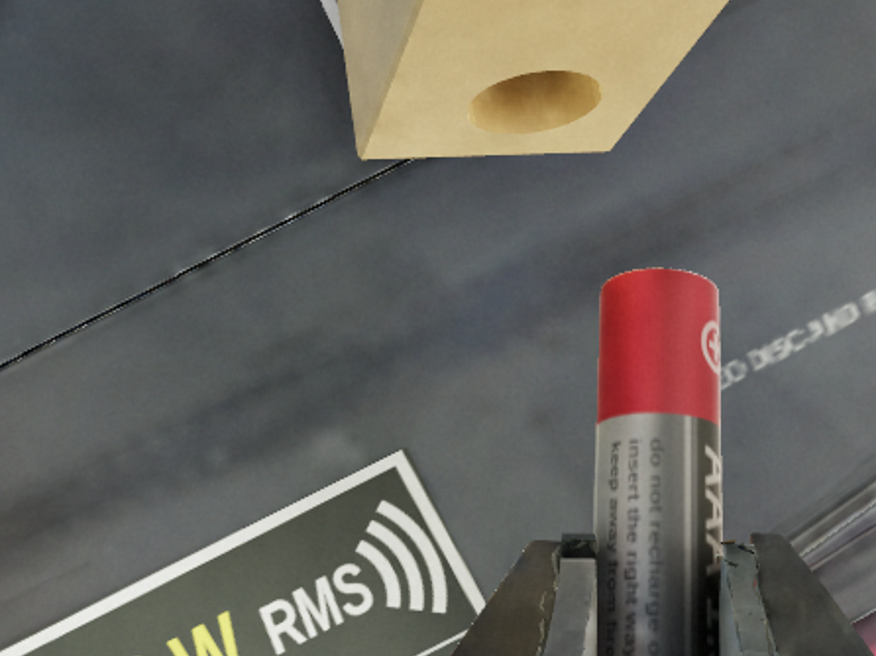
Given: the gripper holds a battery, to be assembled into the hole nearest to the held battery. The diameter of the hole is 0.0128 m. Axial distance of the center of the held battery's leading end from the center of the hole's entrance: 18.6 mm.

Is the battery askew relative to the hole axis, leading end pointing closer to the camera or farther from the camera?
farther
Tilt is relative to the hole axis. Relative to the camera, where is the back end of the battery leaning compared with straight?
Toward the camera
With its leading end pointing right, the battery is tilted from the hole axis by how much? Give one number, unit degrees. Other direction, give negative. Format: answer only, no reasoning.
+12
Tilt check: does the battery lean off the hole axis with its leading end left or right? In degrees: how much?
right, 12°
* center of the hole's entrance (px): [535, 103]
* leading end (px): [659, 274]
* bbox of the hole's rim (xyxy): [466, 70, 603, 134]
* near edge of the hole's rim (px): [526, 73]
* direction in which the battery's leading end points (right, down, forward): [0.03, -0.90, 0.43]
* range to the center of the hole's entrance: 11.4 cm
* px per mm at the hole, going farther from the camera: 4.7
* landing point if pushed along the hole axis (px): [618, 85]
